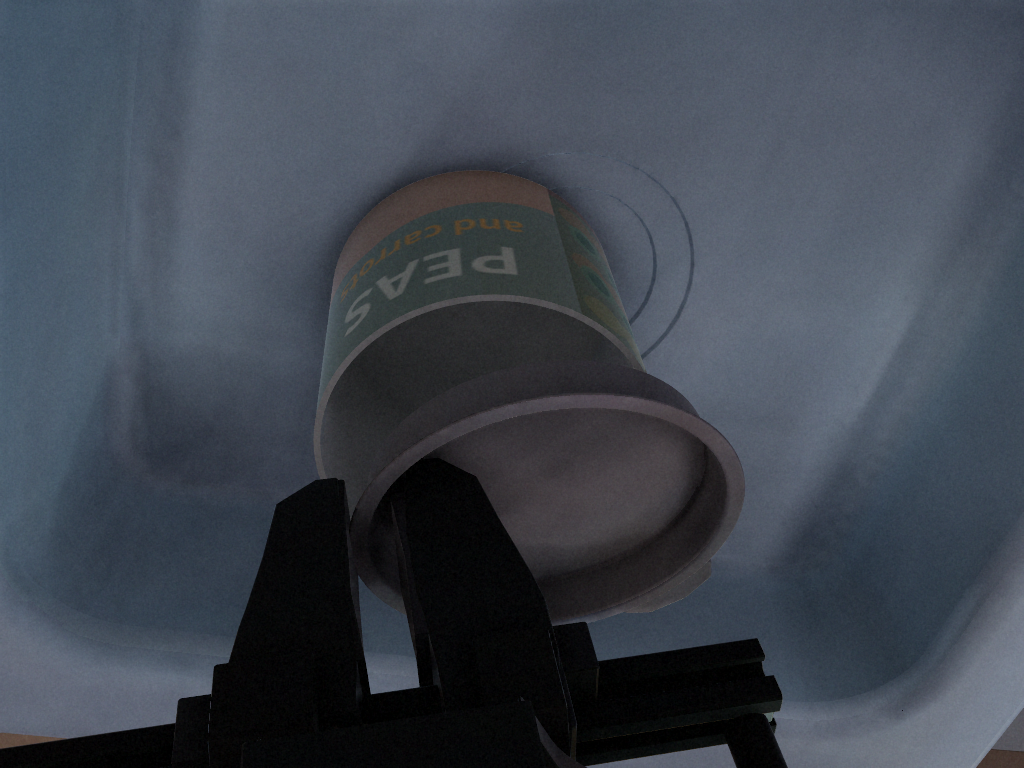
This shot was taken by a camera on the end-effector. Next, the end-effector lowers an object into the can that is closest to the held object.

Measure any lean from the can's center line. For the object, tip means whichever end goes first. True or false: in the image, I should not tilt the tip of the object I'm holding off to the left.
True
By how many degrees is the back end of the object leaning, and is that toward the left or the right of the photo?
2.6°, toward the right.
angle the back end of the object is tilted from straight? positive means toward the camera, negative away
-13.6°
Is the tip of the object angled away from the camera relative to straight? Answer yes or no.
no
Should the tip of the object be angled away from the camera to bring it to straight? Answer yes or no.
yes
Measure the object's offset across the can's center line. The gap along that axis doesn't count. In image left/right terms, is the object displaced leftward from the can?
No
